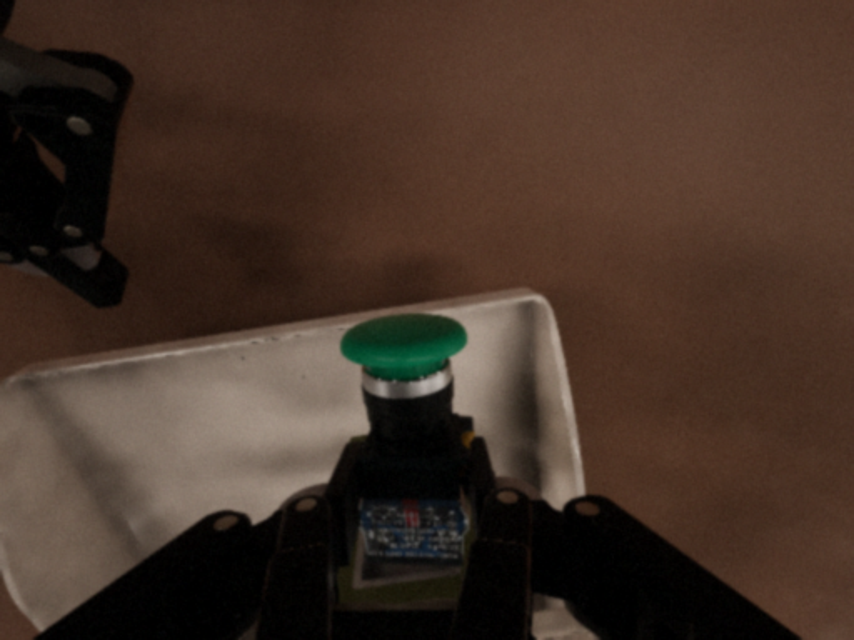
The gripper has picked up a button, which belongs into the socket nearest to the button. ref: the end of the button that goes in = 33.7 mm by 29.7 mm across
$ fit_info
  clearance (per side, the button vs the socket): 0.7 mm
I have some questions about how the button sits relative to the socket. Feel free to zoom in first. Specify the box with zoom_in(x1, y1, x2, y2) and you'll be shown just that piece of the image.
zoom_in(150, 180, 610, 640)
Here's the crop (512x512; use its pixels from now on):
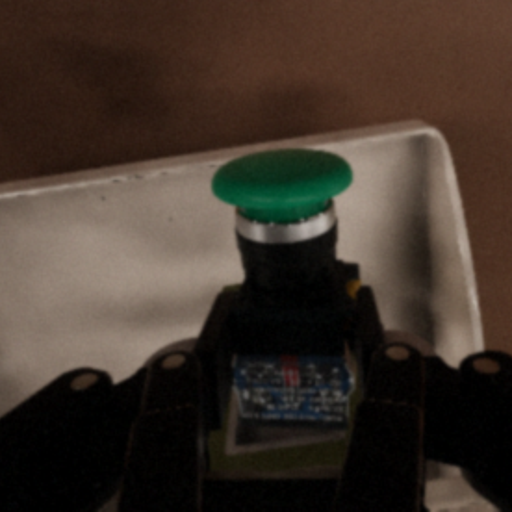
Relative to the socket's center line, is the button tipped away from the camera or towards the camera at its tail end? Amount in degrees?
away, 8 deg
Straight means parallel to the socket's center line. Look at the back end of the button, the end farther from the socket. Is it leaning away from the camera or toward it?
Away
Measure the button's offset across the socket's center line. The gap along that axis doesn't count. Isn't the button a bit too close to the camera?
Yes
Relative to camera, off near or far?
Near
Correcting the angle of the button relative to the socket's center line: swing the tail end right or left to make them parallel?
left
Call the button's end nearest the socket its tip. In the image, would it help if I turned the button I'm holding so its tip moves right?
Yes
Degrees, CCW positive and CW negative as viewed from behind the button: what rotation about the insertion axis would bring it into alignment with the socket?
7°
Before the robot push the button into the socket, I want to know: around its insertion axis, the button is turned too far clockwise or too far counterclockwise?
Too far clockwise
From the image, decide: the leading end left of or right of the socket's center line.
right
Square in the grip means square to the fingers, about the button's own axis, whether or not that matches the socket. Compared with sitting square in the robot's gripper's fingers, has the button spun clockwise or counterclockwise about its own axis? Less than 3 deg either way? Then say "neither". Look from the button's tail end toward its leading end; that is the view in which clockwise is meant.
clockwise
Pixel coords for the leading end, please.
(300, 392)
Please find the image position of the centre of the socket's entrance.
(285, 399)
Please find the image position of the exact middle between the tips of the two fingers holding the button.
(296, 314)
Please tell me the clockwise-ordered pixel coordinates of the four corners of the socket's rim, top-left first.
(242, 371), (329, 358), (336, 432), (234, 446)
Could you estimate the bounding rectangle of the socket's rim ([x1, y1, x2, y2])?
[234, 358, 336, 446]
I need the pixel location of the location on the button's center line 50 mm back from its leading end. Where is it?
(288, 253)
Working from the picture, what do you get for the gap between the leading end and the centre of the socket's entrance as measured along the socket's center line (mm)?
19.0 mm
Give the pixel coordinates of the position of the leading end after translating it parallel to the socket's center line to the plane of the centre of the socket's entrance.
(309, 430)
